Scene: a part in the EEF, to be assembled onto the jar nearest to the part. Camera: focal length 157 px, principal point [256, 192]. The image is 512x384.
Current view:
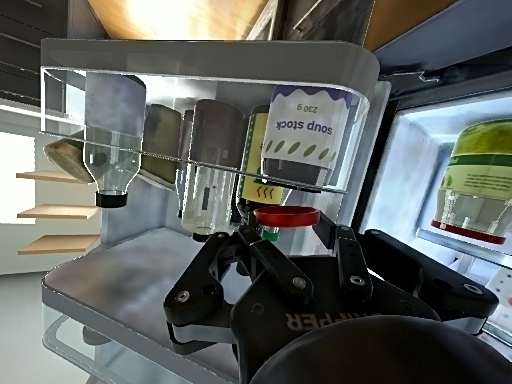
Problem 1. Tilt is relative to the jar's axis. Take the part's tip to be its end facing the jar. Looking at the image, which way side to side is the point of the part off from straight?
Left
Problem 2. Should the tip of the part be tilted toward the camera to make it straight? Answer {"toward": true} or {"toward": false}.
{"toward": true}
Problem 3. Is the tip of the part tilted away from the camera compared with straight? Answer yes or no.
yes
